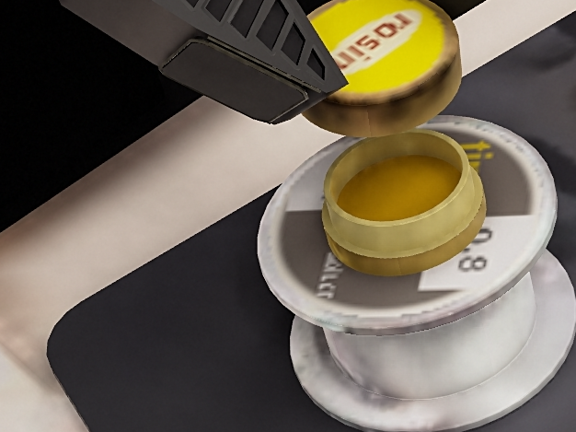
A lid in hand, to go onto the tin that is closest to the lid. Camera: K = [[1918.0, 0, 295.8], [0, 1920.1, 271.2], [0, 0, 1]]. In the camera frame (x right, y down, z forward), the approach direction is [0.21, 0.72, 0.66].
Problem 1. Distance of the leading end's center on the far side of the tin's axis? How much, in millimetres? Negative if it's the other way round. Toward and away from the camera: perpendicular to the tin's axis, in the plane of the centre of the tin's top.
+0.5
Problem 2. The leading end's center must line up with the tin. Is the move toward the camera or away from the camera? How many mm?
toward, 0.5 mm
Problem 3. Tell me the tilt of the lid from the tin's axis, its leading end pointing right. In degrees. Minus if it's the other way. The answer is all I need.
-4.0
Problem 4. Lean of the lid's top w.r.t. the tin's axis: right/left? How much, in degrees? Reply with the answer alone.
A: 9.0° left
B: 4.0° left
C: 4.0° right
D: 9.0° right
C
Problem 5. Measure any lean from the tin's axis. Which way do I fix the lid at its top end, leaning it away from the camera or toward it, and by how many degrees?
Away from the camera, 4.7°
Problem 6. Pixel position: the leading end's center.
(375, 77)
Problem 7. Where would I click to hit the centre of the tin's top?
(395, 175)
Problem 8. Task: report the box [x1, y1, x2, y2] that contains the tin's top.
[323, 127, 468, 225]
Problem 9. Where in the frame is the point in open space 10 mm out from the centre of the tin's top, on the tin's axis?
(385, 133)
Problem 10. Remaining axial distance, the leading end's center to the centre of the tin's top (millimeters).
22.0 mm
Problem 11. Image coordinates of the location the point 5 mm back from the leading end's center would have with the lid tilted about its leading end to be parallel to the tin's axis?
(370, 54)
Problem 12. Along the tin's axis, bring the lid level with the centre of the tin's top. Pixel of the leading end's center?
(398, 172)
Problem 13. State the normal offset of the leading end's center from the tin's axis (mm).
0.7 mm
